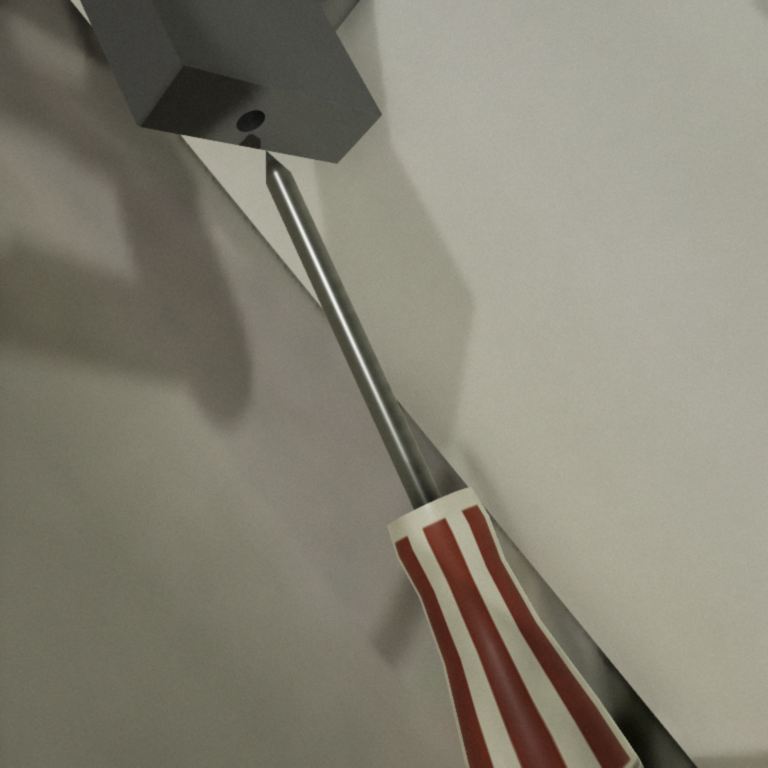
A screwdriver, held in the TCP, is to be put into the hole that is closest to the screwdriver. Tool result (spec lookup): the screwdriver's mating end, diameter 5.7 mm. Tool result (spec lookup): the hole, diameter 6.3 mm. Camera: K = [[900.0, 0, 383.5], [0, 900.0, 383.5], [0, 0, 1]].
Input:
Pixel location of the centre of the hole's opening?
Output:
(250, 121)
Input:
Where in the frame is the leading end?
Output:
(265, 149)
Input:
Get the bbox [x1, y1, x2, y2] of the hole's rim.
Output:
[236, 110, 264, 131]
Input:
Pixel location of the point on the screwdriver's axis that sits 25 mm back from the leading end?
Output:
(313, 255)
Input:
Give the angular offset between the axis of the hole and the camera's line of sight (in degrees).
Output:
55
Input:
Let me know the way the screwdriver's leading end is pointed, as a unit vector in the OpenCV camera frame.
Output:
[-0.41, -0.89, 0.22]
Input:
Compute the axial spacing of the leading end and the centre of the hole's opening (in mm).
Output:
7.5
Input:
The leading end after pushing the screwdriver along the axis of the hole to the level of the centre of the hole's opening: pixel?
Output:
(251, 121)
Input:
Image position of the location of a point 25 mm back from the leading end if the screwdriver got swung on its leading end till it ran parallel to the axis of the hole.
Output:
(316, 249)
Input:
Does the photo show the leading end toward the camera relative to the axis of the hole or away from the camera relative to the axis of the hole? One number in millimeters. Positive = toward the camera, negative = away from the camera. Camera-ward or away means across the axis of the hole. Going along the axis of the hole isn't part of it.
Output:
-0.2
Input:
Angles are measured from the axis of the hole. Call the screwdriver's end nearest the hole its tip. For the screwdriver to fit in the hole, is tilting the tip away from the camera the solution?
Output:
Yes
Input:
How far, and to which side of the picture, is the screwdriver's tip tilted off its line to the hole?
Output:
2° to the right
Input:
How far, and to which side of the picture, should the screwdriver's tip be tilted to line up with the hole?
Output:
2° to the left
